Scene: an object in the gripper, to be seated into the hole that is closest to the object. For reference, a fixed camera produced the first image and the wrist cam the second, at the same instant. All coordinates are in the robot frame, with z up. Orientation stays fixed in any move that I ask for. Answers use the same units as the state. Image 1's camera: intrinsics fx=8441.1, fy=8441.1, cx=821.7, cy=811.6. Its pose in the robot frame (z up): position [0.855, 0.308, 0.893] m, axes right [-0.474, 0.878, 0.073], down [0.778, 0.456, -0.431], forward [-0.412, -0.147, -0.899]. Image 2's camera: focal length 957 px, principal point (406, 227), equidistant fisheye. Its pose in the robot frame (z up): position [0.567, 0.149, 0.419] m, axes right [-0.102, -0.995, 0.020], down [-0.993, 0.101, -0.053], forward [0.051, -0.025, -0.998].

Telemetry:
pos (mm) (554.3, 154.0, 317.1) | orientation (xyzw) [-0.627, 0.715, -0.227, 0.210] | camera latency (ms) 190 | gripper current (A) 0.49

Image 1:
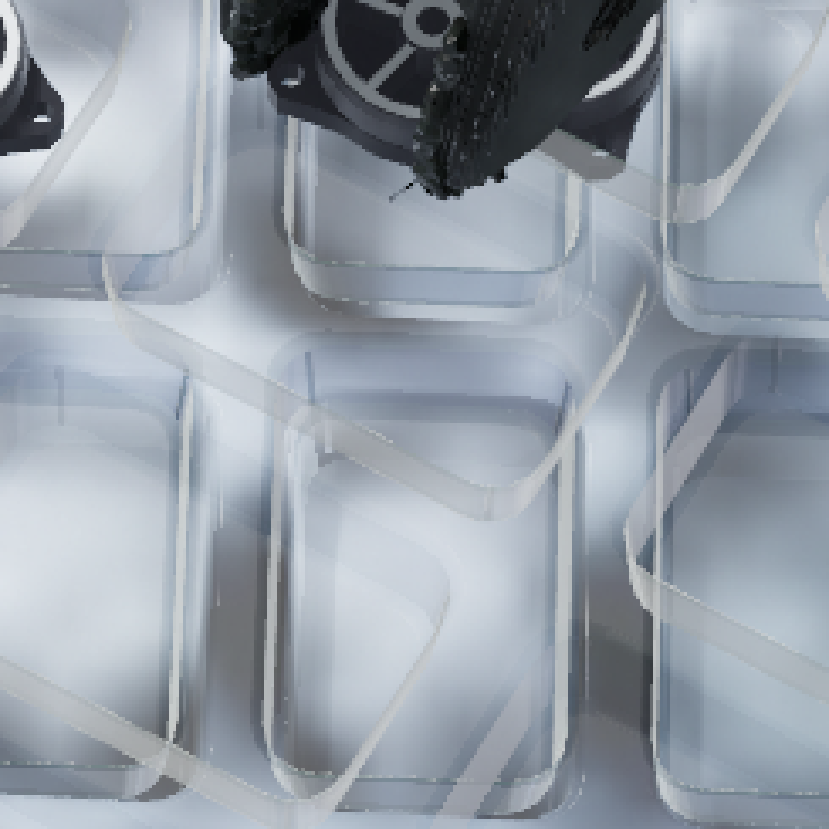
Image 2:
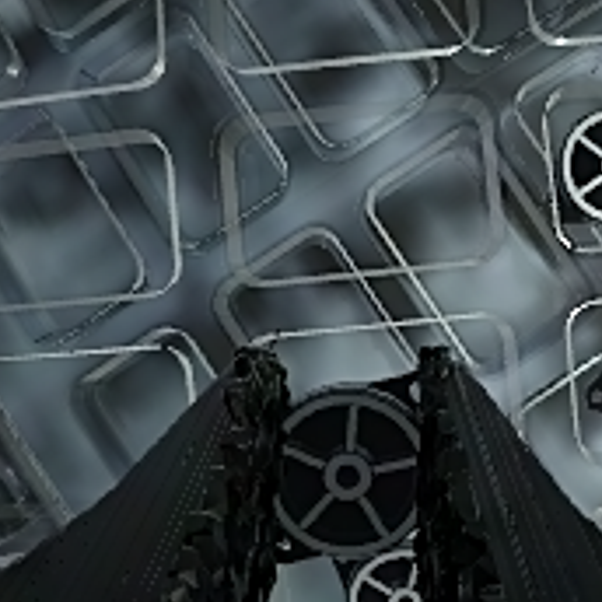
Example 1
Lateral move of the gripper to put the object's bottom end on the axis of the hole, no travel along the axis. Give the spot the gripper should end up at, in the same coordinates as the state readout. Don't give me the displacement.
(555.1, 150.3, 317.1)
